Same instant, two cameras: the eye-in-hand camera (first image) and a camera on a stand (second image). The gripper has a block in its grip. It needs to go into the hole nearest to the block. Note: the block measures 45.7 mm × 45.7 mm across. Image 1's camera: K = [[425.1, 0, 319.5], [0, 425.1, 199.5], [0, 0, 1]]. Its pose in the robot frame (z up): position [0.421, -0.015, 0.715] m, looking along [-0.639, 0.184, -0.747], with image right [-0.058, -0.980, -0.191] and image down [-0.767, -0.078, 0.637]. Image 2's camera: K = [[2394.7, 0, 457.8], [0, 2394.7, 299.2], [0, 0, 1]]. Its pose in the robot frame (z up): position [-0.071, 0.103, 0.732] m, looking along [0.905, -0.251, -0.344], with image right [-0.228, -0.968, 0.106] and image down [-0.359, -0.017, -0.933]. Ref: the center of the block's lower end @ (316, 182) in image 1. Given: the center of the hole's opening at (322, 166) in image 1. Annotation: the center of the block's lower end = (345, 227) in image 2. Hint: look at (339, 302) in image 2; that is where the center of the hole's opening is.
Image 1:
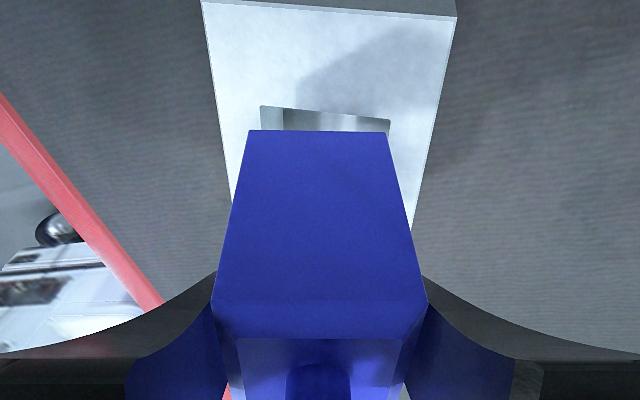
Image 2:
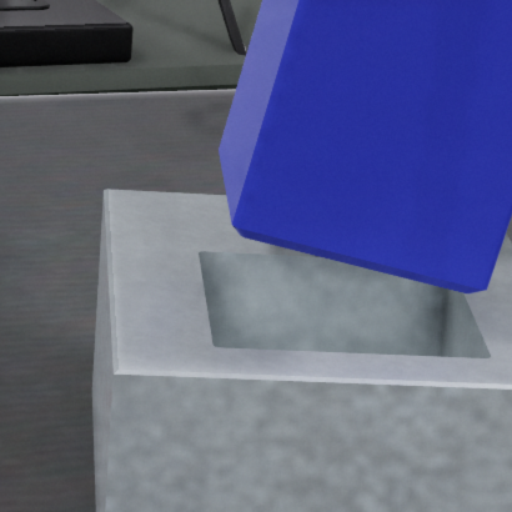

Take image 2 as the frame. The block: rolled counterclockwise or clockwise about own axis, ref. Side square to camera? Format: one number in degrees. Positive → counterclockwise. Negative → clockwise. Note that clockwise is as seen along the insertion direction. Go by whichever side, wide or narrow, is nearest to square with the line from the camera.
11

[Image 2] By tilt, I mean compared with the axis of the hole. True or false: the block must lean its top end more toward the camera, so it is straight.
True

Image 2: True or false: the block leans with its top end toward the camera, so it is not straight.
False

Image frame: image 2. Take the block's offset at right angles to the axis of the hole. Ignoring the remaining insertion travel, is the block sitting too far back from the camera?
Yes.

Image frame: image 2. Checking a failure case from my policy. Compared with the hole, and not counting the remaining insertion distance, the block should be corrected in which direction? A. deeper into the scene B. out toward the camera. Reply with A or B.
B
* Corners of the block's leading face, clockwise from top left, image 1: (250, 127), (384, 130), (370, 226), (258, 225)
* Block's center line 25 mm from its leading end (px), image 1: (316, 229)
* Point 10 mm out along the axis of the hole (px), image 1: (317, 181)
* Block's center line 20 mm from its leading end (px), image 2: (377, 123)
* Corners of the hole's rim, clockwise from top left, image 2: (198, 251), (450, 263), (492, 358), (213, 347)
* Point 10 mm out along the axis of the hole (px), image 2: (344, 250)
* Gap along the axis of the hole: 13.5 mm
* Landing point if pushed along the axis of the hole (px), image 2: (338, 297)
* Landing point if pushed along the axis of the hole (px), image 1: (322, 161)
